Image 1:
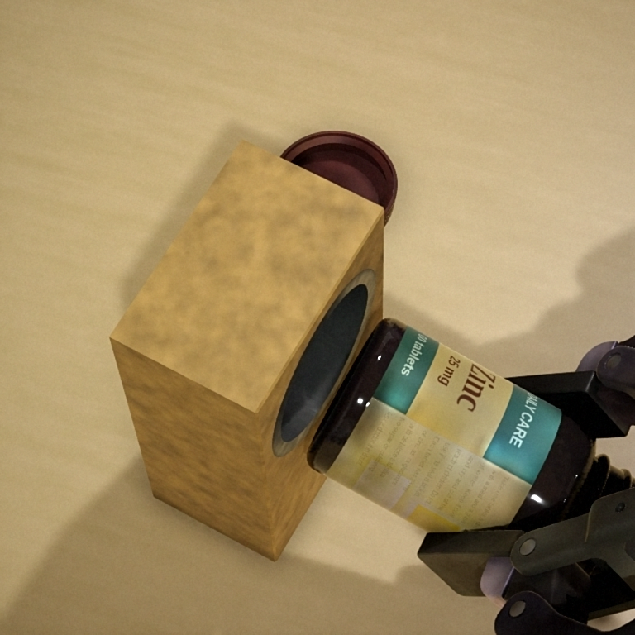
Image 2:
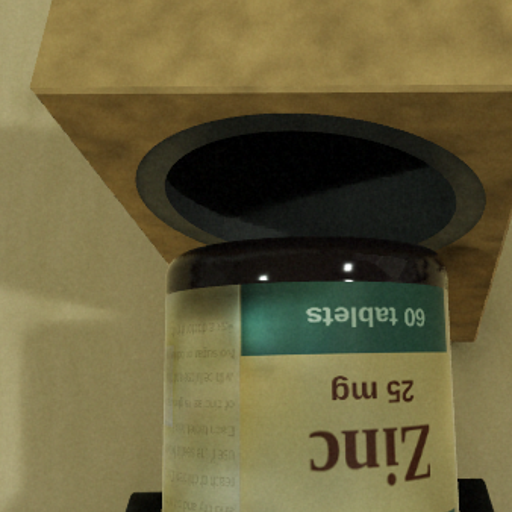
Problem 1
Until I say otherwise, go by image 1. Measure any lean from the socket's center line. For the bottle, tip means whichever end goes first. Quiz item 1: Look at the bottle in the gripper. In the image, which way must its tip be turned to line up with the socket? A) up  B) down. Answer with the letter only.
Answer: B

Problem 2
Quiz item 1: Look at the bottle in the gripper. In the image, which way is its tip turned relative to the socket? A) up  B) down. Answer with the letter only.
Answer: A

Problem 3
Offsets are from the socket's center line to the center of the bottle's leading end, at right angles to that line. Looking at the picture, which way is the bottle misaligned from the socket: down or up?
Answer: Down

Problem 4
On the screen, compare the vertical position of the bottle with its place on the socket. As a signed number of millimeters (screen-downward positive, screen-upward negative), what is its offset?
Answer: +3.6 mm

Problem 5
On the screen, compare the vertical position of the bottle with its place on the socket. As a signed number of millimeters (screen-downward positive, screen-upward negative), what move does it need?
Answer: -3.6 mm

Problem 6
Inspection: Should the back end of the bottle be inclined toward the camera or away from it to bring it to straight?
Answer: The back end should be inclined 14° toward the camera.

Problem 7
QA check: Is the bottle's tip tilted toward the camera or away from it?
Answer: The tip is tilted 14° toward the camera.

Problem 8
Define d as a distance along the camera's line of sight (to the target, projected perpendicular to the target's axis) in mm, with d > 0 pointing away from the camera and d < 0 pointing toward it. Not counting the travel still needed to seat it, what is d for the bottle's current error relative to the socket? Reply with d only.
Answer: 6.4
